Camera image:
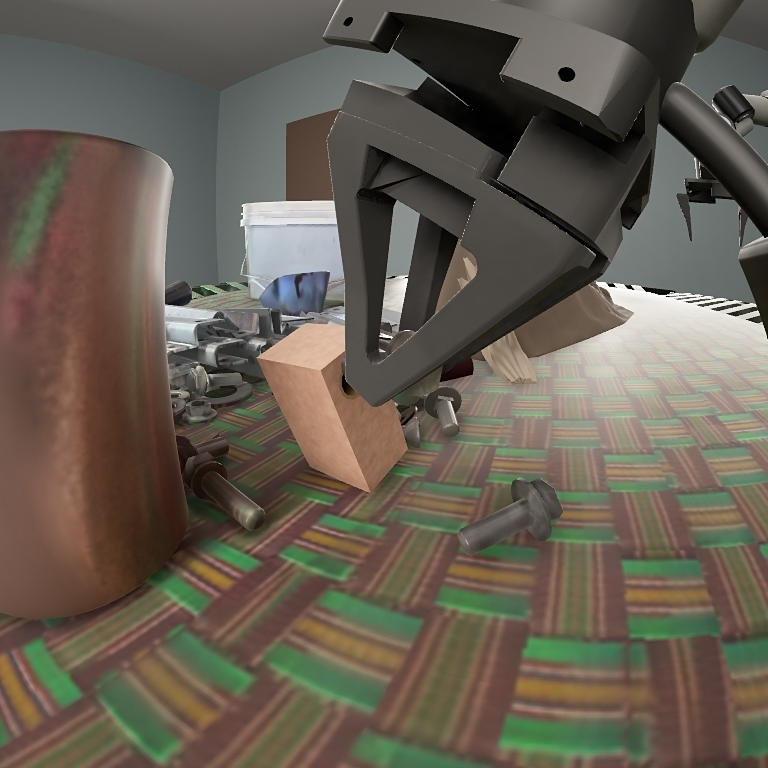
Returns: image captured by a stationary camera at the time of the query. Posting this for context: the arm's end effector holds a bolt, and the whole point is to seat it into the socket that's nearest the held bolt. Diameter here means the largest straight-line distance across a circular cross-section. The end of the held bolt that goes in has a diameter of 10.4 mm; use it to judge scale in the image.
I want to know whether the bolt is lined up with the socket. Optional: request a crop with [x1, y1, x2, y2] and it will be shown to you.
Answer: [310, 300, 410, 400]
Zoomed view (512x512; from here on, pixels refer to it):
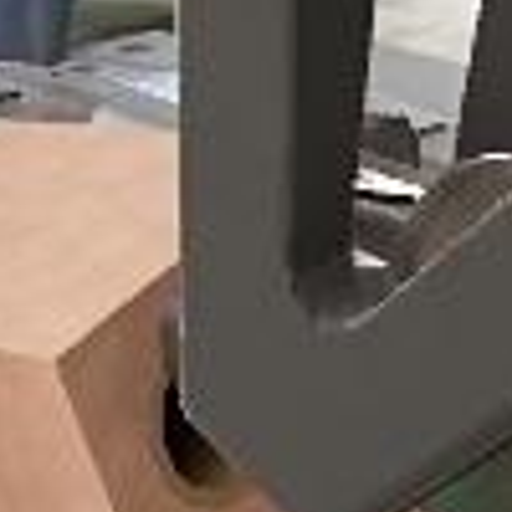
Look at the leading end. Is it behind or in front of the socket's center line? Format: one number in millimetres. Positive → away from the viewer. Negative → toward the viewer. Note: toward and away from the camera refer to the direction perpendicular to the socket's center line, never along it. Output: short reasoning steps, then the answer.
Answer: Leading end at (198, 334), socket at (223, 407)
Gap along the axis ≈ 1.5 mm
Pushed straight in, it lands at (183, 332)
Its miss has a component of 52.9 px toward the viewer
Scale that way ≈ 9.07 px/mm
Offset = 52.9 / 9.07 = 5.8 mm
Answer: -5.8
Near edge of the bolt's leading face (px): (148, 324)
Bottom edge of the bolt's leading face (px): (190, 405)
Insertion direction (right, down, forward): [-0.78, -0.15, 0.61]
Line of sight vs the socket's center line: 48°
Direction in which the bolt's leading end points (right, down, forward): [-0.78, -0.06, 0.63]
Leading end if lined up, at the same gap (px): (238, 410)
